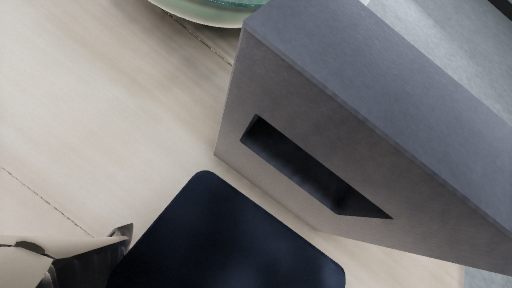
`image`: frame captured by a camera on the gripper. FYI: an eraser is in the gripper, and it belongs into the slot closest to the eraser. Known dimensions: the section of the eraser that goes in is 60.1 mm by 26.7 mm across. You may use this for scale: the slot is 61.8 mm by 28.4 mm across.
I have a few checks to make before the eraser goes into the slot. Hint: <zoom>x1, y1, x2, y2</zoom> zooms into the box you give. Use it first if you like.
<zoom>160, 8, 440, 288</zoom>
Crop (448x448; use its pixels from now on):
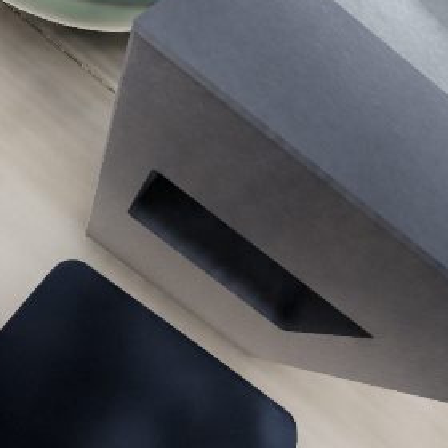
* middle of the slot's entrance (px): (231,265)
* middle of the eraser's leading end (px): (171,326)
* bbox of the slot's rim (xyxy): [126, 167, 376, 338]
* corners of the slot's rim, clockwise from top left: (152,167), (376,338), (283,331), (126,212)
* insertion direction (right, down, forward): [0.53, -0.73, 0.43]
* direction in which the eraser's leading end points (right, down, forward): [0.56, -0.78, 0.29]
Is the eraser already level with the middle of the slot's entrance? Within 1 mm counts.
no
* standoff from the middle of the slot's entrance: 0.0214 m
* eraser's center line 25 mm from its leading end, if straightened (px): (106,443)
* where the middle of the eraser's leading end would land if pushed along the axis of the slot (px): (212,253)
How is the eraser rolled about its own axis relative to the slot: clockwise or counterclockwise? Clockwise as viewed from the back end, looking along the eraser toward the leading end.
clockwise
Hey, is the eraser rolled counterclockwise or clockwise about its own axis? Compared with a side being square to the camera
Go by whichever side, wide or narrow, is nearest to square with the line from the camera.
clockwise
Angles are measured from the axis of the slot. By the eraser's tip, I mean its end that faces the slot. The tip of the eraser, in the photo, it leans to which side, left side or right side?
right
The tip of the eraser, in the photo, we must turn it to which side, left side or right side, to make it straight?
left
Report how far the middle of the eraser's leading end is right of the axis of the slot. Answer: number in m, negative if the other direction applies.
-0.0057
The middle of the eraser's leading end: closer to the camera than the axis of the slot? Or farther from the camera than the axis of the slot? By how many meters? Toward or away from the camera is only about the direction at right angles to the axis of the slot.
closer, 0.0008 m
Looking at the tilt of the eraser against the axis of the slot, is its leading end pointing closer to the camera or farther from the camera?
closer
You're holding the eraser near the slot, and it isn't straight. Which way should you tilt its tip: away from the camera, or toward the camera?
away
